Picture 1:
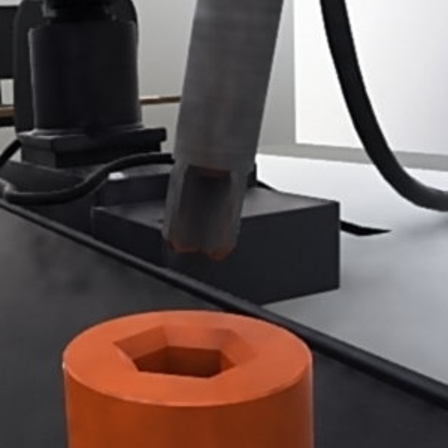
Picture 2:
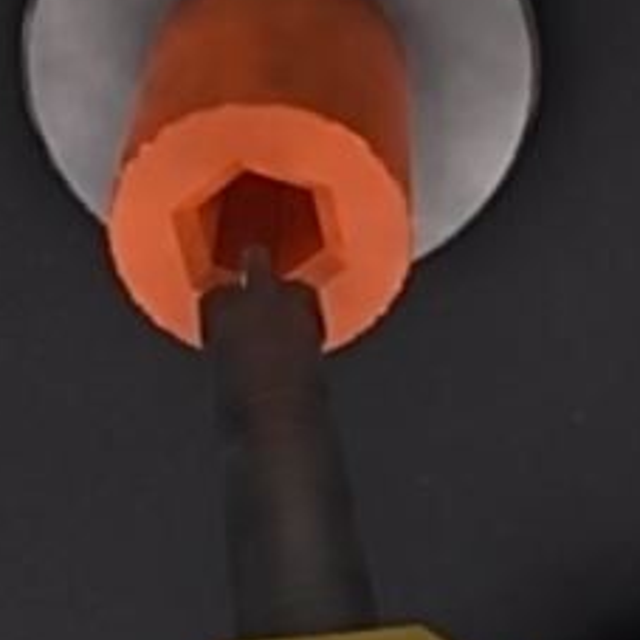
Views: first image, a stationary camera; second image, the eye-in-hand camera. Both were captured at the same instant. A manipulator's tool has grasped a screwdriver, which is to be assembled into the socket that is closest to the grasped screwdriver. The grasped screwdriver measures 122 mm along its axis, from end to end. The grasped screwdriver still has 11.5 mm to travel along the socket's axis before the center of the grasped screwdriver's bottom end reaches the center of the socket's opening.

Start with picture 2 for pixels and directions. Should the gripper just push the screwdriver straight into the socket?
No. Tilt the screwdriver's back end 6° to the left and 9° away from the viewer, pivoting on its leading end. Shift the screwdriver 2 mm away from the viewer. Then guide it straight in.
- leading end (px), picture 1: (197, 249)
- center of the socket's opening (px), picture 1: (183, 348)
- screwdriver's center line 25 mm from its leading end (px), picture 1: (235, 25)
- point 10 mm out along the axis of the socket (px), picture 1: (180, 264)
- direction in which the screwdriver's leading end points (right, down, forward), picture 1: [-0.12, 0.97, 0.20]
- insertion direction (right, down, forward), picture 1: [0.06, 0.99, 0.15]
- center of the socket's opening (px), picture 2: (259, 239)
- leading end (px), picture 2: (256, 290)
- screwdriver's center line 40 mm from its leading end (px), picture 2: (295, 552)
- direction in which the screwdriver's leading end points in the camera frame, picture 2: [-0.16, -0.28, 0.95]
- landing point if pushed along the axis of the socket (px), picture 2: (264, 219)
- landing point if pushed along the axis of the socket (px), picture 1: (201, 346)
